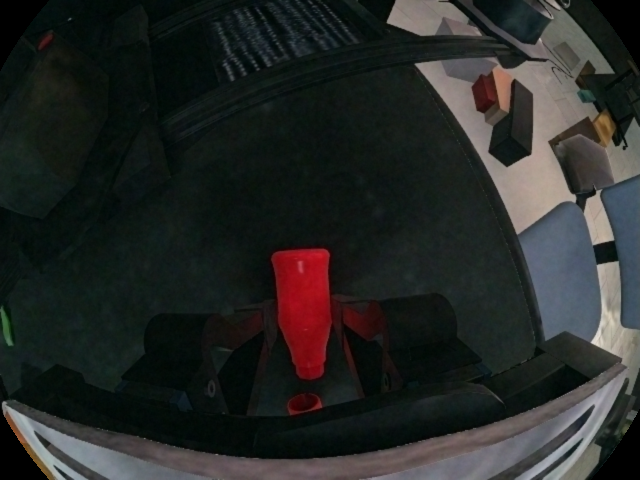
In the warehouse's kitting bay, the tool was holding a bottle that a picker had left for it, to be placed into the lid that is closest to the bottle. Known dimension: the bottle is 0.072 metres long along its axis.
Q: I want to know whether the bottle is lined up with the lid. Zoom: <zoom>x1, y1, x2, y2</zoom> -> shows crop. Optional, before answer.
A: <zoom>250, 300, 400, 450</zoom>
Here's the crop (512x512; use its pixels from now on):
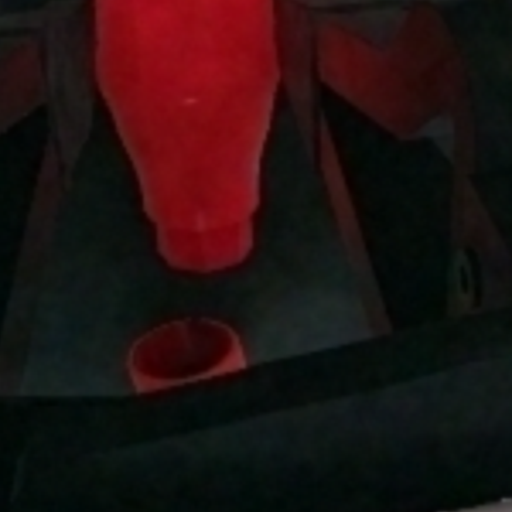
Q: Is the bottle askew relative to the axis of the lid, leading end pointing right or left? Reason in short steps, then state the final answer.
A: Leading end at (205, 248)
30 mm back along its center line: (191, 89)
If it were straight, that would be at (165, 92)
The difference has a component of 25.9 px right
At about 6.24 px/mm, that's 25.9 / 6.24 = 4.2 mm
Its back end leans asin(4.2 / 30) = 8° that way, so its leading end points left
Final answer: Left
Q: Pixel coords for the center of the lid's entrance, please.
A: (182, 349)
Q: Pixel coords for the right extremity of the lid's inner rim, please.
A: (229, 337)
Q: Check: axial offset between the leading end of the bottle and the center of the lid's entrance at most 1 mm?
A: No
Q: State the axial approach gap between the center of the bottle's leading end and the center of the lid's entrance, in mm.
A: 20.6 mm
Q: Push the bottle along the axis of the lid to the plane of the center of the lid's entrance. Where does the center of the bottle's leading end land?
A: (231, 339)
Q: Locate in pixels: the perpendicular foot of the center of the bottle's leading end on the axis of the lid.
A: (154, 258)
